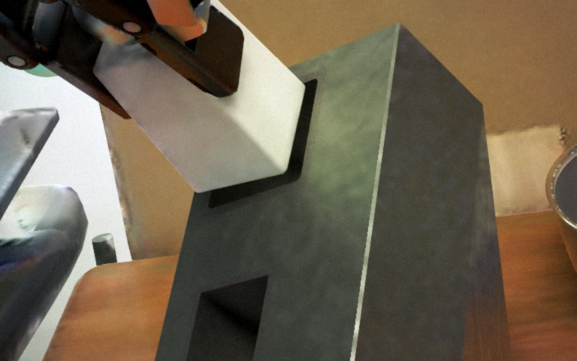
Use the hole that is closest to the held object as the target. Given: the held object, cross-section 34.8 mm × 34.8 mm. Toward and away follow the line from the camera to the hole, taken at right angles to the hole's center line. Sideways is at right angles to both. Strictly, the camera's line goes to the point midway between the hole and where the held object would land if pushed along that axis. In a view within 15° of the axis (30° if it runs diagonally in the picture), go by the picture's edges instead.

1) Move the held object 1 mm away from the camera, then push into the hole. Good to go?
No. That move goes the wrong way. Tilt the held object's tail end 7 deg down in the image and 3 deg away from the camera, pivoting on its leading end. Shift the held object 1 mm towards the camera. Then guide it straight in.
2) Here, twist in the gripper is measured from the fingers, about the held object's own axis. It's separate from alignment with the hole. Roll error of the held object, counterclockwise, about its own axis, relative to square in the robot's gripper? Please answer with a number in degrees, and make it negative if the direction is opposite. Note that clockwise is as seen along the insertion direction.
3
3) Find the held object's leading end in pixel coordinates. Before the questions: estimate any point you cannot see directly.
(251, 140)
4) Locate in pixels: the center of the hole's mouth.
(262, 143)
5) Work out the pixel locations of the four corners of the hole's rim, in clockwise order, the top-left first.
(229, 112), (318, 77), (300, 179), (207, 209)
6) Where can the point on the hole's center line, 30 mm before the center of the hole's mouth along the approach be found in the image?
(197, 92)
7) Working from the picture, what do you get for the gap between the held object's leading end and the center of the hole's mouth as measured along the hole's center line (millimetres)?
3
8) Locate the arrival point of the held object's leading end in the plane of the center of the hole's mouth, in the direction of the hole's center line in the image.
(258, 145)
